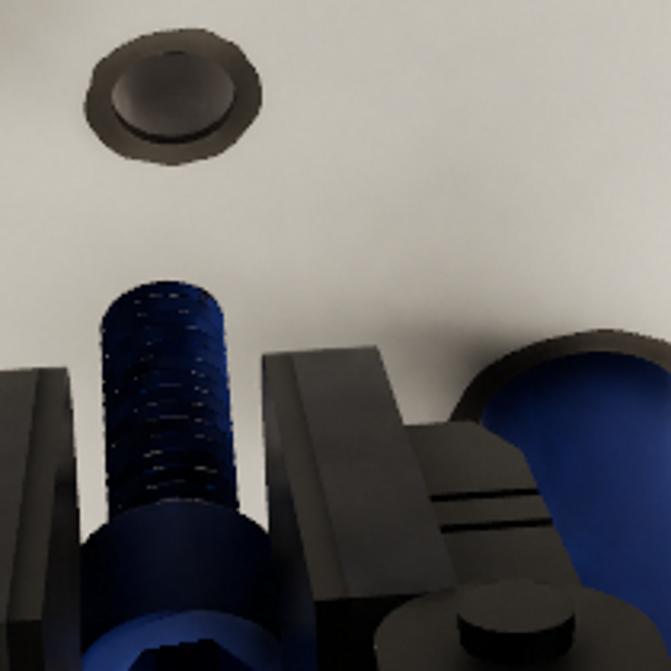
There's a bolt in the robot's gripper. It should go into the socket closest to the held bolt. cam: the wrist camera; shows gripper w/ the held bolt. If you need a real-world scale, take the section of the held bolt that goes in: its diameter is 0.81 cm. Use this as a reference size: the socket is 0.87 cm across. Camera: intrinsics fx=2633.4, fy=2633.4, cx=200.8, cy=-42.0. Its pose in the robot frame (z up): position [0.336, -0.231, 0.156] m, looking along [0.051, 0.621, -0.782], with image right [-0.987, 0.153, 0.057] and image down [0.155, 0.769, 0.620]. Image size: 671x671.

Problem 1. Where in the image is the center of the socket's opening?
(173, 98)

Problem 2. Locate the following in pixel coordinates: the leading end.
(161, 319)

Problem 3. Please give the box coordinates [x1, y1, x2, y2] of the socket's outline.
[111, 51, 235, 144]

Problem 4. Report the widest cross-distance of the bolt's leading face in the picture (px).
124 px

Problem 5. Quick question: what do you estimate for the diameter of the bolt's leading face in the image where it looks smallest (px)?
86 px

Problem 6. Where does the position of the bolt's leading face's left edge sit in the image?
(99, 324)

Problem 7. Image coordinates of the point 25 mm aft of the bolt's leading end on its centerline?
(180, 631)

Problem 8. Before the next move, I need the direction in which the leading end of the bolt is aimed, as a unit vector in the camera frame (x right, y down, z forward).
[-0.06, -0.62, 0.78]

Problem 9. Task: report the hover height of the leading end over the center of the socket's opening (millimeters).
20 mm

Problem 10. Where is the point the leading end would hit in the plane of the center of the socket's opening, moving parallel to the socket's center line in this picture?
(149, 117)

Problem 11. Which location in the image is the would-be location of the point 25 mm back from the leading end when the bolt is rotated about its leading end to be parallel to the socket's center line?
(181, 632)

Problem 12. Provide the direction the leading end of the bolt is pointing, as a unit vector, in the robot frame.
[0.00, 0.00, -1.00]

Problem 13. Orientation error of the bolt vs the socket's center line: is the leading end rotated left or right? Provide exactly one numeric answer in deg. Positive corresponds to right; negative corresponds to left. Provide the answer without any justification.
0

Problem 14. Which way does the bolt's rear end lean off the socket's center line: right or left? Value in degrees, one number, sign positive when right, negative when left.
0

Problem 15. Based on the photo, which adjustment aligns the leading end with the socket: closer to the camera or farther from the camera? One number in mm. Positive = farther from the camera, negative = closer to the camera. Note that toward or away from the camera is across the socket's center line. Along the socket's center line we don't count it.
-2

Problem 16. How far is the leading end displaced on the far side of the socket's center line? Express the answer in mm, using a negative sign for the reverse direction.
2

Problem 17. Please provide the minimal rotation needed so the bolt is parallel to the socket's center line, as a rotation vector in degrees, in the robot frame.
[0, 0, 0]

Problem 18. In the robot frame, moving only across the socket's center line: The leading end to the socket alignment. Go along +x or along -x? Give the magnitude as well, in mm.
-x, 2 mm
